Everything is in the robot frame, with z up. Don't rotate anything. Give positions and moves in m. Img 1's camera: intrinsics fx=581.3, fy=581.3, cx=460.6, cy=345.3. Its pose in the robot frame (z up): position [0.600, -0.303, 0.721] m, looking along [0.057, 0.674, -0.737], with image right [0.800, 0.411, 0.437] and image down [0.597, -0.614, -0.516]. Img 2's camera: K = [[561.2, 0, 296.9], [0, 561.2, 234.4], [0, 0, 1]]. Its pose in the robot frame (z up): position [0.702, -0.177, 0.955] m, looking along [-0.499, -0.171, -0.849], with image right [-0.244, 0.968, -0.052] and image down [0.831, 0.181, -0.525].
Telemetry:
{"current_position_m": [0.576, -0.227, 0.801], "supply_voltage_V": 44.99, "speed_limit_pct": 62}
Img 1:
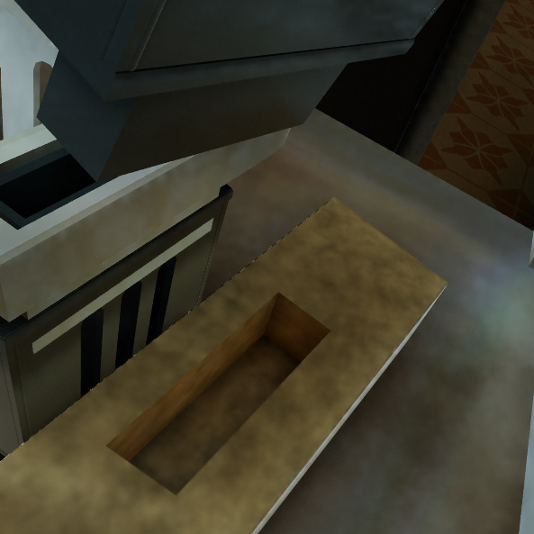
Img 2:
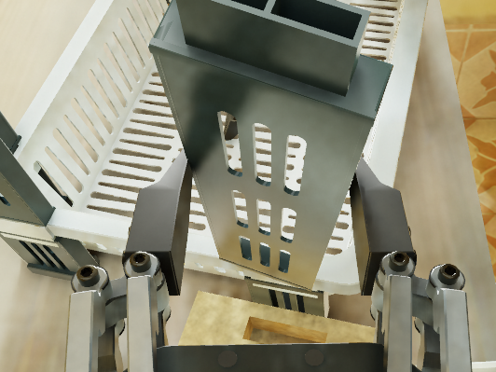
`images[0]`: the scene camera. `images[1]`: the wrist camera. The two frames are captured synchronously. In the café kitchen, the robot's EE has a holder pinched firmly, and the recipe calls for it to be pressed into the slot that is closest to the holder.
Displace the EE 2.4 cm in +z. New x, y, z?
[0.576, -0.227, 0.825]

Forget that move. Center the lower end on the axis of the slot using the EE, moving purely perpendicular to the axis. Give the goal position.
[0.589, -0.219, 0.801]
